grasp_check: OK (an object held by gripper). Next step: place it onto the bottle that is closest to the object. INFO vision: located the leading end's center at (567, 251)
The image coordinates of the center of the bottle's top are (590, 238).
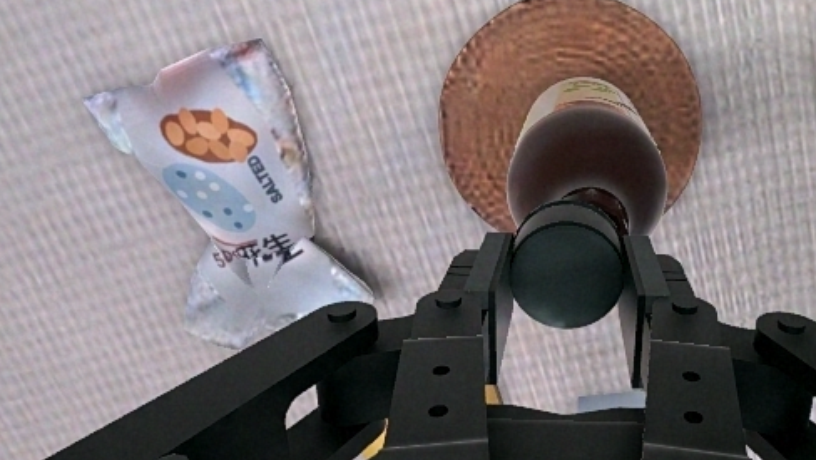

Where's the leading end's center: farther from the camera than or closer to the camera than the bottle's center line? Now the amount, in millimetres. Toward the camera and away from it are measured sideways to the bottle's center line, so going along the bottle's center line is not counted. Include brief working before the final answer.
Leading end at (567, 251), bottle at (590, 238)
Gap along the axis ≈ 16.7 mm
Pushed straight on, it lands at (568, 230)
Its miss has a component of 8.2 px closer to the camera
Scale that way ≈ 3.16 px/mm
Offset = 8.2 / 3.16 = 2.6 mm
Final answer: 2.6 mm closer

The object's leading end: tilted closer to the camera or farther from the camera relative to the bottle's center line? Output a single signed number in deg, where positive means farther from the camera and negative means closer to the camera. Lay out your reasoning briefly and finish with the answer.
If it were straight, the object would be seen about 22° from end-on
It's seen about 22° from end-on
Its back end leans 22 - 22 = 0°
Final answer: 0

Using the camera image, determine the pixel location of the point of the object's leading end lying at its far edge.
(569, 301)

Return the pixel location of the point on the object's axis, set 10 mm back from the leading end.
(566, 266)

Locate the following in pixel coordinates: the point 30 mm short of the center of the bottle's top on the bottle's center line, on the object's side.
(593, 280)

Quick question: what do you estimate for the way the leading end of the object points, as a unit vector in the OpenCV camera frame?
[0.02, -0.31, 0.95]
